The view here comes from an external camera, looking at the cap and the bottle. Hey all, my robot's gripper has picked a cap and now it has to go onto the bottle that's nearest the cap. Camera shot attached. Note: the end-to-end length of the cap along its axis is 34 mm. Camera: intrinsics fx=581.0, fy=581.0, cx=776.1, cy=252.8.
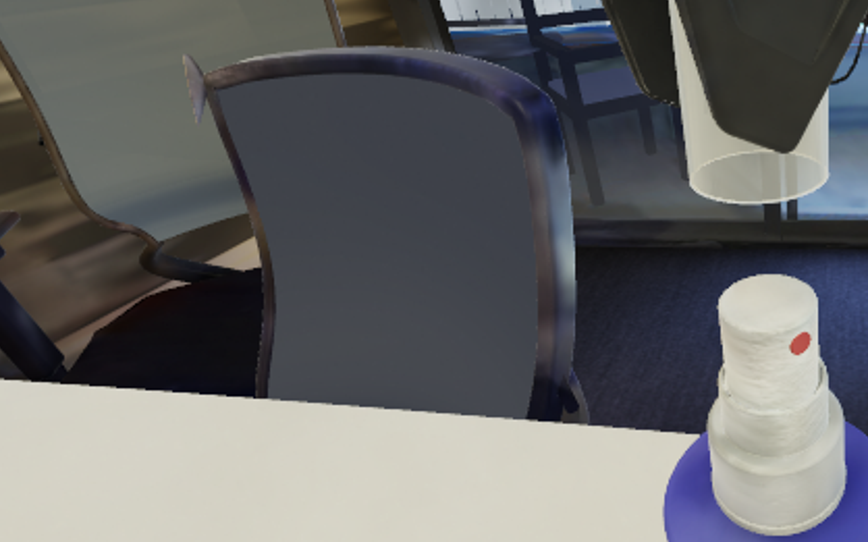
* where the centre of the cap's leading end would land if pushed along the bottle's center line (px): (767, 288)
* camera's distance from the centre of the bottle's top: 10.1 cm
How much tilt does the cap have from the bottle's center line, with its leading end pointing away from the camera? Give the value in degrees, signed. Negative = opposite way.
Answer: 0
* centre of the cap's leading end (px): (759, 175)
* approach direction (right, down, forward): [0.05, 0.87, 0.50]
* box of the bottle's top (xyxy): [717, 272, 817, 329]
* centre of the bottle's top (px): (767, 298)
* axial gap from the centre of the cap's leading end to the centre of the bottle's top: 21.6 mm
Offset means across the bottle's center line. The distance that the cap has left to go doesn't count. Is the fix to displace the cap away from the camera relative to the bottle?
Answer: No
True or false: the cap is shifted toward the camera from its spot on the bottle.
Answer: False
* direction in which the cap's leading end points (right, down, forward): [0.04, 0.87, 0.50]
